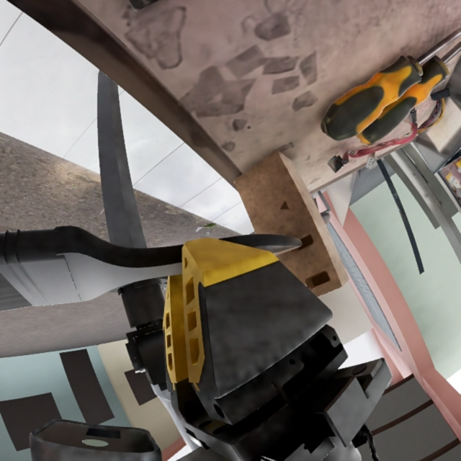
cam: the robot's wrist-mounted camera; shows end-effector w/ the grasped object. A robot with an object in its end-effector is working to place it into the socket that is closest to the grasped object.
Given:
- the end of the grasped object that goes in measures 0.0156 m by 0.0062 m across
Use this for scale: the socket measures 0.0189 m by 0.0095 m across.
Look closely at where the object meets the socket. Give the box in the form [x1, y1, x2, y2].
[230, 200, 330, 300]
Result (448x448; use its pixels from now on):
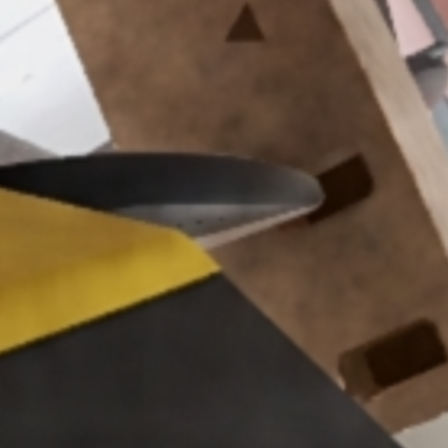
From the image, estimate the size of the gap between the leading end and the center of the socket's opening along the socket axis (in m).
0.0023 m
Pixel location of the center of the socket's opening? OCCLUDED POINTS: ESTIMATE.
[319, 190]
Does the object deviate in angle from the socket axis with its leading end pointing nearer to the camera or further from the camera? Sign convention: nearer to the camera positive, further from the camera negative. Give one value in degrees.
20
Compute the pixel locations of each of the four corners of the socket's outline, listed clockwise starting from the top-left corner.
[262, 188], [355, 139], [379, 191], [284, 239]
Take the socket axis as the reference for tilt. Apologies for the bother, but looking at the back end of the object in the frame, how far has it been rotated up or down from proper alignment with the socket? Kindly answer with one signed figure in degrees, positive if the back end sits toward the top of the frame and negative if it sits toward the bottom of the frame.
-4°
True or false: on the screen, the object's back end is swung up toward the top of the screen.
False
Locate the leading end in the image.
[315, 191]
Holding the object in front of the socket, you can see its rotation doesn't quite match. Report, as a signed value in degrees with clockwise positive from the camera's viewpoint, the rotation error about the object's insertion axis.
-6 degrees
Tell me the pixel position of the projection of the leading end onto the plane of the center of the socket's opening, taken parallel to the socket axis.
[319, 191]
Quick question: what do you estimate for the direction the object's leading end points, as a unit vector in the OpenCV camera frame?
[0.83, -0.07, 0.55]
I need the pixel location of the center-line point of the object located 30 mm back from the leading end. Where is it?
[186, 211]
